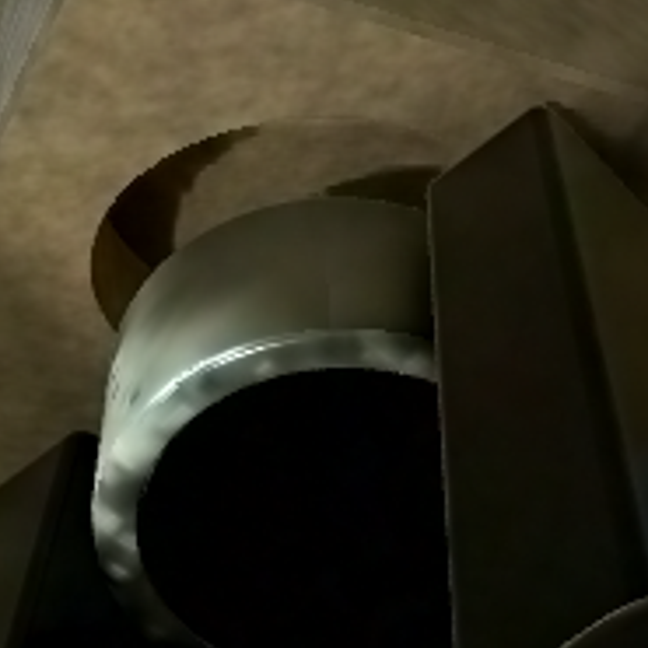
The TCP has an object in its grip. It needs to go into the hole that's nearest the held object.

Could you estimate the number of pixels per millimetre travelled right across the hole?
18.6
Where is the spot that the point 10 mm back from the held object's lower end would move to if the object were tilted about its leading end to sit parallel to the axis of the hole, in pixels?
(343, 559)
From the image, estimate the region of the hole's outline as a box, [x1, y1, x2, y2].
[89, 117, 548, 408]
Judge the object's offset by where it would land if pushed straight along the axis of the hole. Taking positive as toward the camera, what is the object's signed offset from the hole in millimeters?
-3.3 mm
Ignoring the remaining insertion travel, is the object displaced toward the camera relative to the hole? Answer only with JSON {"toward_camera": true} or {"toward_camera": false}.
{"toward_camera": false}
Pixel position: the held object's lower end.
(333, 383)
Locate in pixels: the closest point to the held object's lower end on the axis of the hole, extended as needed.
(321, 346)
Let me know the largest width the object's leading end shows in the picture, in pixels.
451 px
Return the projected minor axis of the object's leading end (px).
359 px
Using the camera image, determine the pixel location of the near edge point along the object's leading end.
(324, 193)
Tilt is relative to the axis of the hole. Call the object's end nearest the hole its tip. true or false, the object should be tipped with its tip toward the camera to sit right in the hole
true
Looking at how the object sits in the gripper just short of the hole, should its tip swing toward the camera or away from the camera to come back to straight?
Its tip should swing 16° toward the camera.
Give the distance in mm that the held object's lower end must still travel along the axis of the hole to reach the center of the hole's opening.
4.6 mm
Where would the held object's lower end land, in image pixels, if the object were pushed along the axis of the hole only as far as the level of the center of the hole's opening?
(330, 313)
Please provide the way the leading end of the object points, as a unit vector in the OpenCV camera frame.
[0.03, -0.41, 0.91]
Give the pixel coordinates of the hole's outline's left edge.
(91, 284)
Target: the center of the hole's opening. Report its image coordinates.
(318, 275)
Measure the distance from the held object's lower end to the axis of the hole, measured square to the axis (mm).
3.4 mm
